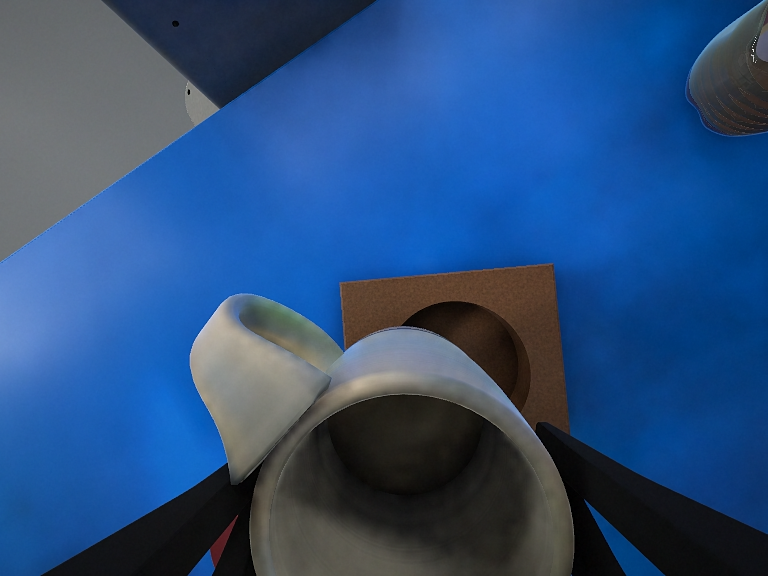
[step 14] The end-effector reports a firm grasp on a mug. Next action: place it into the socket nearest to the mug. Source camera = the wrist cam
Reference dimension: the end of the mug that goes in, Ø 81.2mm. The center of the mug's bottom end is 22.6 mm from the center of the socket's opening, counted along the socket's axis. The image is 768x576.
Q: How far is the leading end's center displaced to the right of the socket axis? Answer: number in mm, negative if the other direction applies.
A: -29
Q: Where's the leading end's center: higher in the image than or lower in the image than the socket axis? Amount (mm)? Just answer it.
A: Lower, 12 mm
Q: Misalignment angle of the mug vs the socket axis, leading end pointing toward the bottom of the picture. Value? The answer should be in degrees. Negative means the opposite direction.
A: +1
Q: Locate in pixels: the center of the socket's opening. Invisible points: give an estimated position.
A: [455, 373]
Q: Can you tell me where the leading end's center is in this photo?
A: [403, 404]
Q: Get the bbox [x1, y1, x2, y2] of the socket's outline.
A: [385, 301, 530, 445]
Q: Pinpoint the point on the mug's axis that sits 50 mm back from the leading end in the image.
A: [407, 444]
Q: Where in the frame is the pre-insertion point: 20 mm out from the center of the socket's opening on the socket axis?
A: [459, 381]
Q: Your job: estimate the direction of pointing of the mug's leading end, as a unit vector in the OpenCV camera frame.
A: [0.03, 0.04, 1.00]
